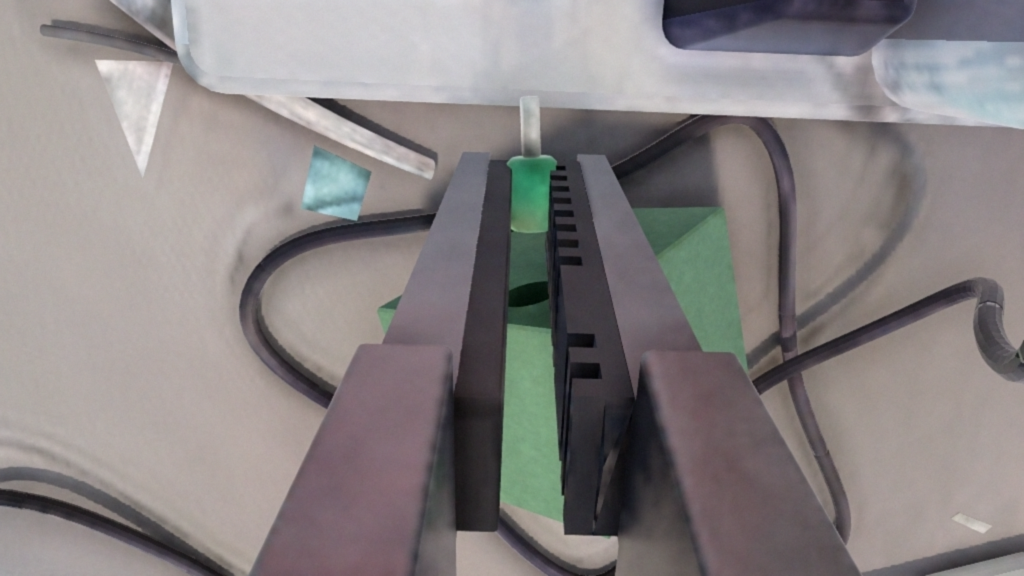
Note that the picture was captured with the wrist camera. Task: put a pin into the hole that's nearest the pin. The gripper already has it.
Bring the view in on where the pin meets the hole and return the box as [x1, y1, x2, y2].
[360, 0, 730, 370]
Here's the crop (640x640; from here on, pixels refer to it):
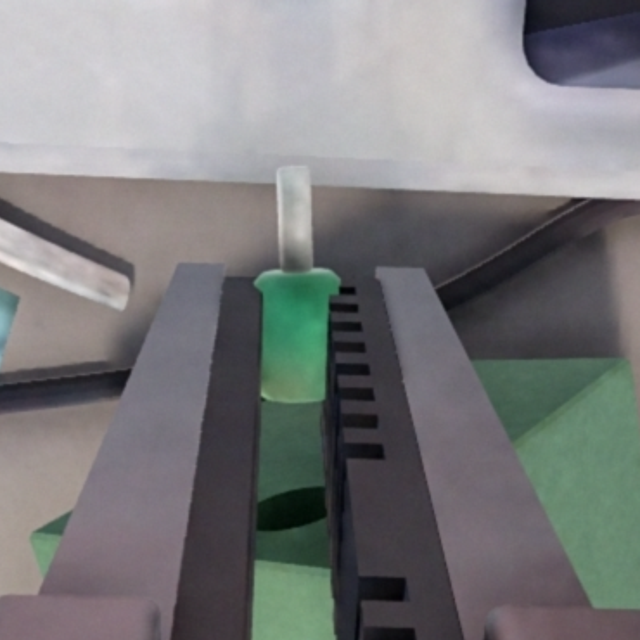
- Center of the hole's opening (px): (293, 508)
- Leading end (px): (300, 394)
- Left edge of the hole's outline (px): (241, 521)
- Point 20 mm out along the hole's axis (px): (233, 266)
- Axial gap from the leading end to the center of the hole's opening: 10.0 mm
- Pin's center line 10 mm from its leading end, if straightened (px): (269, 265)

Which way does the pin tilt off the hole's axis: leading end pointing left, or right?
Left

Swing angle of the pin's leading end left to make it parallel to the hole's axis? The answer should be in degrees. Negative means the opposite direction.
-11

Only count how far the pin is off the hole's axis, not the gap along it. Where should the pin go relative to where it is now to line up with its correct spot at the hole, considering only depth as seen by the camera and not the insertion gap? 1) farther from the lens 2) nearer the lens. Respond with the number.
1

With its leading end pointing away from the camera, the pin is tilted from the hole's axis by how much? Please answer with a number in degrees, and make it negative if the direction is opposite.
-3

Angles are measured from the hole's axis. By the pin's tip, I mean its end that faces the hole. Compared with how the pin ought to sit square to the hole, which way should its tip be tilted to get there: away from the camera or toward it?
Away from the camera
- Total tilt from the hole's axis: 12°
